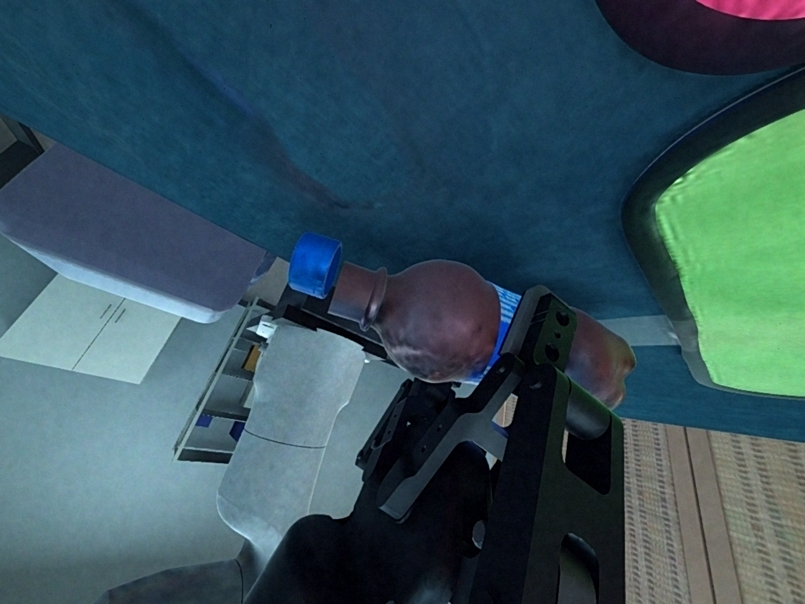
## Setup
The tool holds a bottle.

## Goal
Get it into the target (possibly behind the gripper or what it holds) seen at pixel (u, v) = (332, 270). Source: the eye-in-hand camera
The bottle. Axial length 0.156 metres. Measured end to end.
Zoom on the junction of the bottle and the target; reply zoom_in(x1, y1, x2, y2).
zoom_in(290, 170, 540, 420)
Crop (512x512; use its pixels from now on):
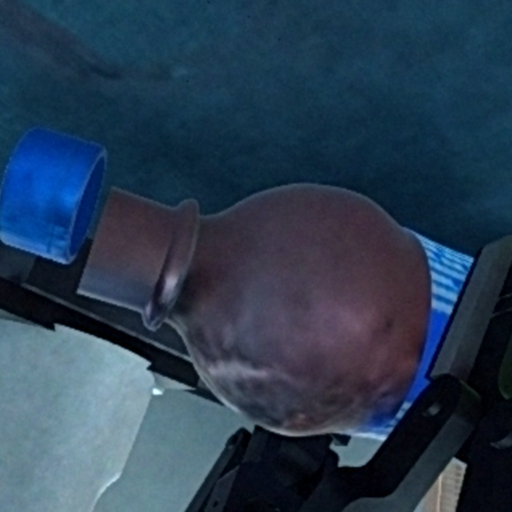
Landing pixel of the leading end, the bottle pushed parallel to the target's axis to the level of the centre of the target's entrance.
(71, 232)
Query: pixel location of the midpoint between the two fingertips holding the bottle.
(427, 307)
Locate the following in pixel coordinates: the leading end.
(92, 238)
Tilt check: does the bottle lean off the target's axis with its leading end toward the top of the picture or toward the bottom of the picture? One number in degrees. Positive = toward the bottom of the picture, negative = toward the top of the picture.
0
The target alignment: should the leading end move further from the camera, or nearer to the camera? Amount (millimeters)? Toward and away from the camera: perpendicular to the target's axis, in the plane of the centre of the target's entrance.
Can't tell exactly from this view: probably between 7.0 mm further and 18.0 mm further. A closer look or another angle would help.
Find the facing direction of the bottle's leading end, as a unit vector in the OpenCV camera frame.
[-0.92, -0.31, -0.23]
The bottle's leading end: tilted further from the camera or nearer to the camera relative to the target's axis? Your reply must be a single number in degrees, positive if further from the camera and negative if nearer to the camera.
-5
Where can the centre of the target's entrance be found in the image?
(87, 206)
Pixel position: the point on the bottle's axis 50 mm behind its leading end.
(291, 304)
